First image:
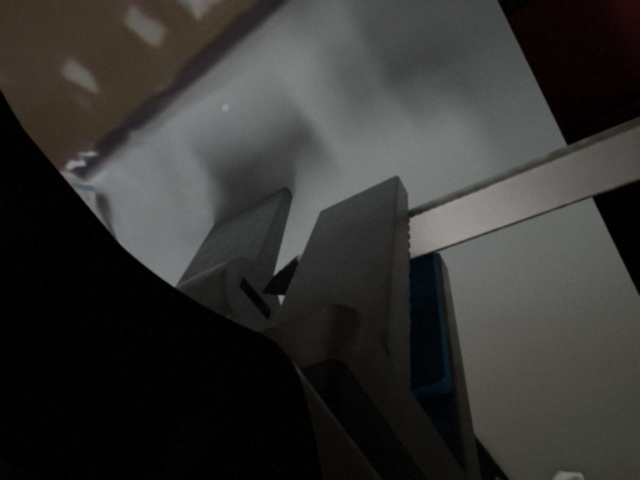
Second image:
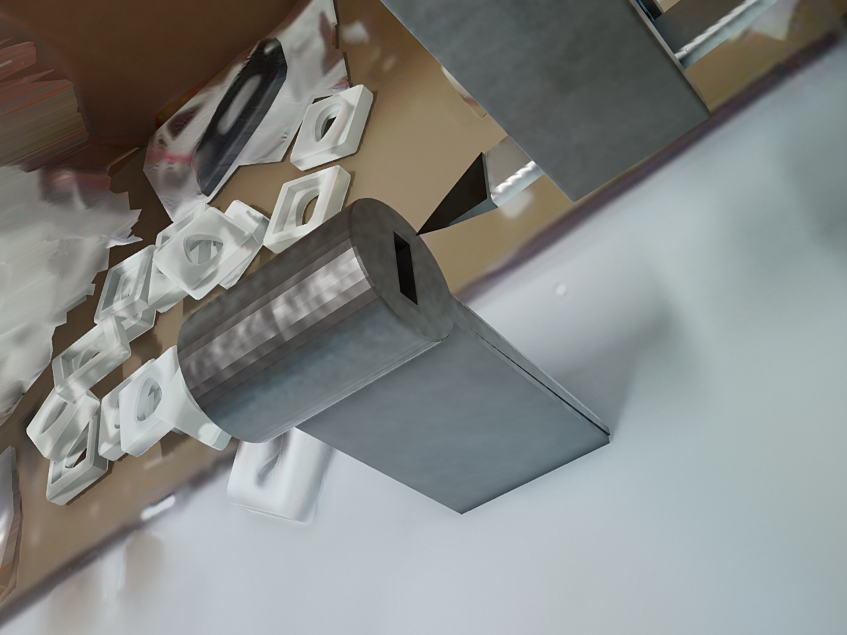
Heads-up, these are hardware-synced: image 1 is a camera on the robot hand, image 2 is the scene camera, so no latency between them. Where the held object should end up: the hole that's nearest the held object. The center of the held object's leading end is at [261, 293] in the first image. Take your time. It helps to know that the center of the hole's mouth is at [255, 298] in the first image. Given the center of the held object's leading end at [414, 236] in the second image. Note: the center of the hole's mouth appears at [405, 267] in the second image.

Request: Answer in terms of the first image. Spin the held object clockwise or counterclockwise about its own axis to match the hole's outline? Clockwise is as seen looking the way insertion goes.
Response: counterclockwise

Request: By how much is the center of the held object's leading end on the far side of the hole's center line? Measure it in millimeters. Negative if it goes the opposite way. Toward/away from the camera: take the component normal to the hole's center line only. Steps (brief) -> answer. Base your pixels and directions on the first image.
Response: The first image: leading end at [261, 293], hole at [255, 298]
The second image: leading end at [414, 236], hole at [405, 267]
Let g be the gap along the axis, d the offset away from the first image's camera, and s the offset downward in the first image
s ≈ -0.8 mm
In the first image it looks 2.1 mm out along the axis: 0.86 g + 0.51 d = 2.1
In the second image it looks -3.6 mm across the axis (down is positive): 0.98 d + 0.18 s = -3.6
Solving: g = 4.5 mm, d = -3.5 mm
Final answer: -3.5

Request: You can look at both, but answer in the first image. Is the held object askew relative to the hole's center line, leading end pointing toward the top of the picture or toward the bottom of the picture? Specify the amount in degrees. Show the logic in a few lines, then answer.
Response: Leading end at [261, 293]
50 mm back along its center line: [417, 233]
If it were straight, that would be at [416, 223]
The difference has a component of 9.7 px toward the bottom of the picture
At about 3.95 px/mm, that's 9.7 / 3.95 = 2.5 mm
Its tail end leans asin(2.5 / 50) = 3° that way, so its leading end points toward the top of the picture
Final answer: up, 3°

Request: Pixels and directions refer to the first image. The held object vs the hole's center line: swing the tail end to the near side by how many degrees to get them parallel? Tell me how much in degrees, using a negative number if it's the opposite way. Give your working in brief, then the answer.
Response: If it were straight, the held object would be seen about 60° from end-on
It's seen about 56° from end-on
Its tail end leans 60 - 56 = 4° to the near side, so its leading end points to the far side
Final answer: -4
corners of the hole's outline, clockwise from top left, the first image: [242, 276], [270, 309], [268, 320], [239, 286]
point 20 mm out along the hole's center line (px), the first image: [310, 274]
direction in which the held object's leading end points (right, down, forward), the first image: [-0.83, 0.35, 0.43]
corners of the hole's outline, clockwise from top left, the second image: [393, 230], [409, 244], [417, 305], [400, 292]
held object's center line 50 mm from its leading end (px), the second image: [660, 48]
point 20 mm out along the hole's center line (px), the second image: [499, 207]
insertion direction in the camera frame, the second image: [-0.78, 0.47, 0.41]
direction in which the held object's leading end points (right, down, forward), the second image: [-0.72, 0.51, 0.47]
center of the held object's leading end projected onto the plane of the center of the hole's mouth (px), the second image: [394, 249]
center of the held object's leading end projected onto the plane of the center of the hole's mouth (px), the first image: [248, 298]
